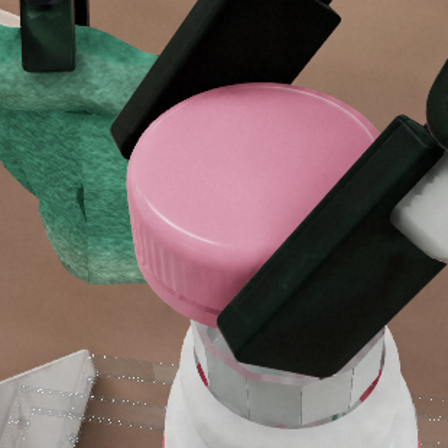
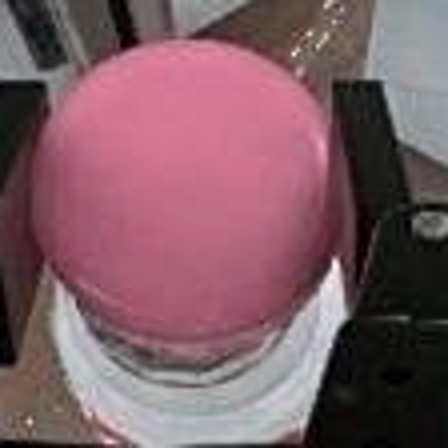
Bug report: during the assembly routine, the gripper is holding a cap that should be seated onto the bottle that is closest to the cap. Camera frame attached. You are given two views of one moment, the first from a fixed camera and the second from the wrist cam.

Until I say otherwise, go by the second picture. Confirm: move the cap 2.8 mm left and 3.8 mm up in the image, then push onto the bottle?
No. That move goes the wrong way. Tilt the cap's tail end 2° up in the image, pivoting on its bottom. Shift the cap 2.8 mm left and 3.8 mm down in the image. Then slide it straight on.
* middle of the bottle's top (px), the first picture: (287, 300)
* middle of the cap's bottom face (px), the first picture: (257, 232)
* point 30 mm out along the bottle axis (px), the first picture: (286, 179)
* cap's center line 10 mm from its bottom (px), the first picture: (258, 188)
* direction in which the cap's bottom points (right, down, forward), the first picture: [0.09, 0.68, 0.73]
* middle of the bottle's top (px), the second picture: (180, 262)
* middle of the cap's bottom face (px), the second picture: (192, 210)
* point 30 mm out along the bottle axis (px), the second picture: (162, 212)
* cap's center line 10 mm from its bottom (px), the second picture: (188, 193)
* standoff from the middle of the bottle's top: 16.9 mm
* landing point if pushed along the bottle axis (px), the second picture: (200, 238)
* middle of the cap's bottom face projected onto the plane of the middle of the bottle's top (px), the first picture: (260, 295)

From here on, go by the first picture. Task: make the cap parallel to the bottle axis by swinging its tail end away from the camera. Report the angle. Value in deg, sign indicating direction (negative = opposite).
-1
